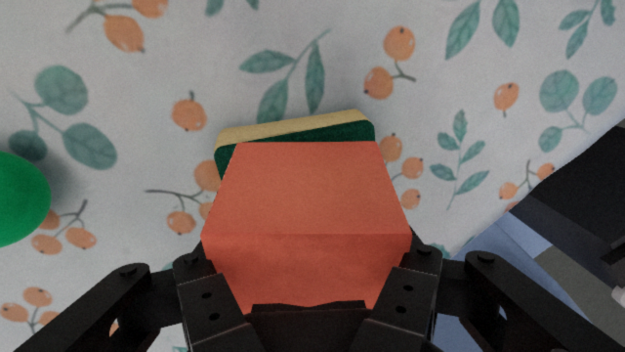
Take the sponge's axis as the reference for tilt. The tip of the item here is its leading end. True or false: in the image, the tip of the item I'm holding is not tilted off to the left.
True
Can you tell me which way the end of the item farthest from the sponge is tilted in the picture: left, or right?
Left
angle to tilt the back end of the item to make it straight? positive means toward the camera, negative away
+7°
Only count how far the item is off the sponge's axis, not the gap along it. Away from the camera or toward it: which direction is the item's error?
Toward the camera.
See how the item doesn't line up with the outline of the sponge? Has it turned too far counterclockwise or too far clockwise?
clockwise
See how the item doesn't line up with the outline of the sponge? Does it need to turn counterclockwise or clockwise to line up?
counterclockwise
